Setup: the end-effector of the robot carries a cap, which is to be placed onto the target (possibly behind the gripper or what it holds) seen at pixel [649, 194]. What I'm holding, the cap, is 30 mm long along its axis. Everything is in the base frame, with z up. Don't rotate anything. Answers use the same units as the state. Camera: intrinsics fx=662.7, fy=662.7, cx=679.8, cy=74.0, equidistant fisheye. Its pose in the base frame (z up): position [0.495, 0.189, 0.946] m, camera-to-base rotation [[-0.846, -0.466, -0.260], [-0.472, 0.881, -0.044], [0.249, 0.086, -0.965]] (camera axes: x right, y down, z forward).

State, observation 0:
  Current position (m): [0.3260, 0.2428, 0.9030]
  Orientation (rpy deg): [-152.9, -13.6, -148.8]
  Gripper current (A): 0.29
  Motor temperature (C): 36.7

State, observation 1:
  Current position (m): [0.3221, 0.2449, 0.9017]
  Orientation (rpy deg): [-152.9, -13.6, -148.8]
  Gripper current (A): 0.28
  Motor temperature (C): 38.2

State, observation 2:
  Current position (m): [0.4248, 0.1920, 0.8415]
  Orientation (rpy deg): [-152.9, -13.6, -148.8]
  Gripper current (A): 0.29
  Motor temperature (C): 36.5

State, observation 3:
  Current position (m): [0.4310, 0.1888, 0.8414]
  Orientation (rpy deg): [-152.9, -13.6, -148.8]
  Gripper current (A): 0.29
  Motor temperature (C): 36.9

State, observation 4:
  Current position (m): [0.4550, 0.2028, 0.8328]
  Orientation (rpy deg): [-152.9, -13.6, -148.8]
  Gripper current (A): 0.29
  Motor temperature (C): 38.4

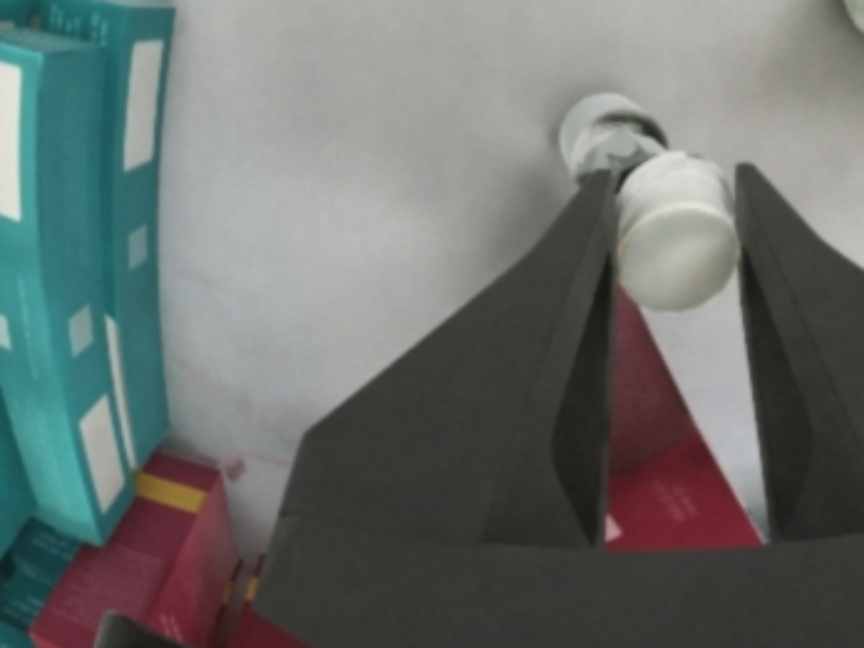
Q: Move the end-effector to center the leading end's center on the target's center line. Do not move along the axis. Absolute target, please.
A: [0.4583, 0.2040, 0.8328]
